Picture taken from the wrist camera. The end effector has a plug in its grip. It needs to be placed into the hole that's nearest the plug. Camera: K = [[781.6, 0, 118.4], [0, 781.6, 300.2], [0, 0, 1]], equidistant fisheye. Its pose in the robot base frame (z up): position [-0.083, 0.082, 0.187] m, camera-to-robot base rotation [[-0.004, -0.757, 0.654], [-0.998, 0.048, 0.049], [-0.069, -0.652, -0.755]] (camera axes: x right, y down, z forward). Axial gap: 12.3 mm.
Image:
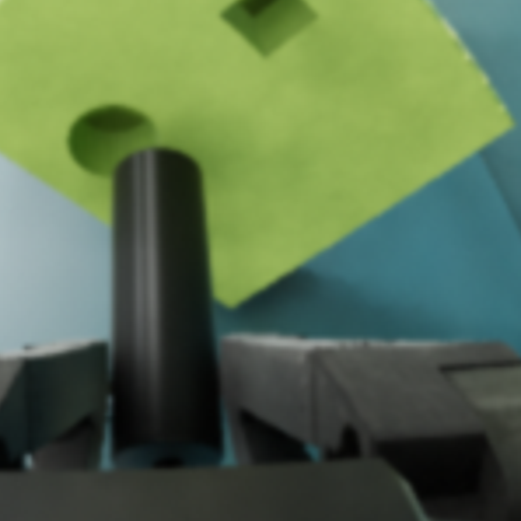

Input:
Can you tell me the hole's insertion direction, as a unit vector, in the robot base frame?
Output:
[1.00, 0.00, 0.00]

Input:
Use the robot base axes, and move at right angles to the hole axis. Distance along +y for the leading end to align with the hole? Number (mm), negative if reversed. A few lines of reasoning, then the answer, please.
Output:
Move right ≈ -10.4 mm, along [0.00, -1.00, -0.03]
Move to the far side ≈ -1.5 mm, along [0.00, 0.03, -1.00]
y: -10.4 × -1.0 + -1.5 × 0.03 = 10.4 mm
So: +10.4

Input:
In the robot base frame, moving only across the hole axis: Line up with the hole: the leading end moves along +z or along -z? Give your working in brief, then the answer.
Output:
Move right ≈ -10.4 mm, along [0.00, -1.00, -0.03]
Move to the far side ≈ -1.5 mm, along [0.00, 0.03, -1.00]
z: -10.4 × -0.03 + -1.5 × -1.0 = 1.8 mm
So: +z

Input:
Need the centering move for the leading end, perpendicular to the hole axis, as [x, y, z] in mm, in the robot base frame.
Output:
[0.0, 10.3, 1.8]

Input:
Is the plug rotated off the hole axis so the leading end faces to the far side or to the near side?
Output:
near side

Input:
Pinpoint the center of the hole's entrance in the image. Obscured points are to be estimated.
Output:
(113,142)

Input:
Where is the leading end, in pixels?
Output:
(157,177)

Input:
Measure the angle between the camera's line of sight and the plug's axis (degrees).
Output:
48

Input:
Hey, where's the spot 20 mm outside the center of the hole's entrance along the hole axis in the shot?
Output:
(113,195)

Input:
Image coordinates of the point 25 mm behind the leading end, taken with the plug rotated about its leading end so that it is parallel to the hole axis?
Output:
(161,251)

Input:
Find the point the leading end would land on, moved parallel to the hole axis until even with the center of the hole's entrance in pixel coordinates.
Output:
(155,146)
